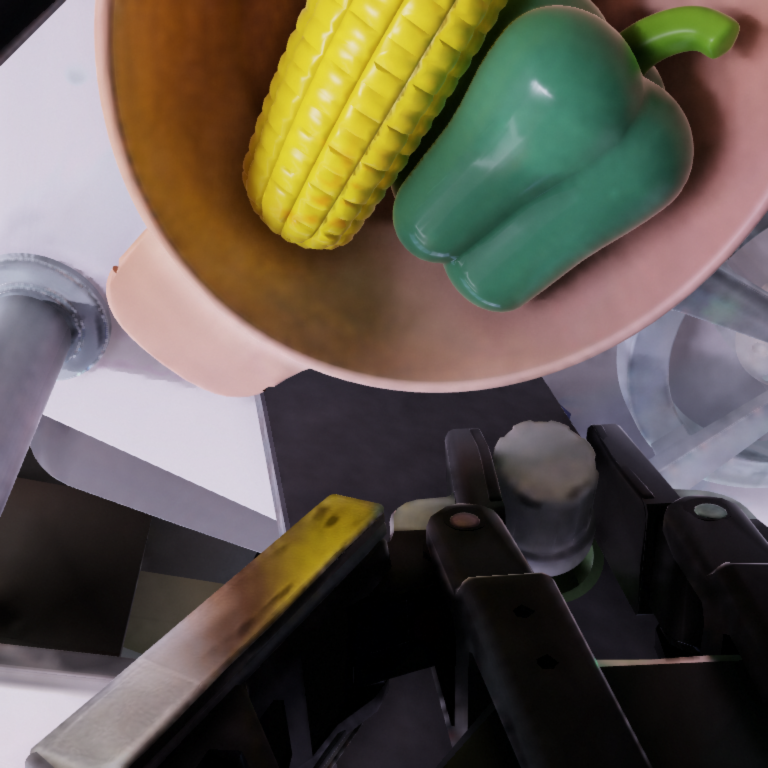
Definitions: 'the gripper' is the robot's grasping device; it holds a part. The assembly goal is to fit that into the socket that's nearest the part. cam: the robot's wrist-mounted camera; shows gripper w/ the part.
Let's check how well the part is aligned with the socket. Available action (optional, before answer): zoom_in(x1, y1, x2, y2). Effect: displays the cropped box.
zoom_in(410, 370, 730, 690)
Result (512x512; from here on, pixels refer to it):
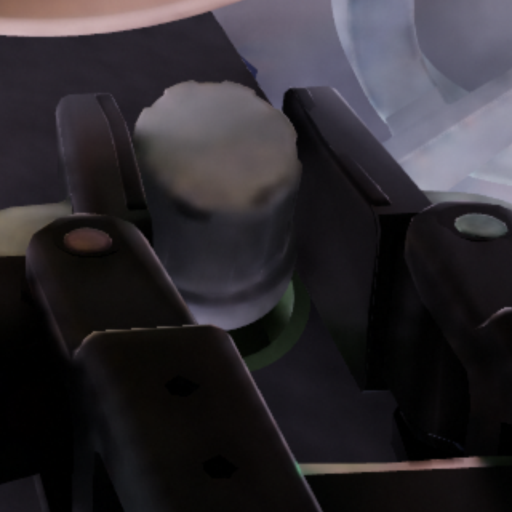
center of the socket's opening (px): [190, 276]
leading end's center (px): [198, 244]
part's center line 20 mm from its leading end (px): [214, 165]
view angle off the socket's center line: 42.8°
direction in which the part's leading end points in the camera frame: [0.05, 0.61, 0.79]
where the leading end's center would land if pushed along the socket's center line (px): [191, 276]

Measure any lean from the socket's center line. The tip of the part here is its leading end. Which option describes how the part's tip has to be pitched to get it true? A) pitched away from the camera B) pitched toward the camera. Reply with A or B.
B
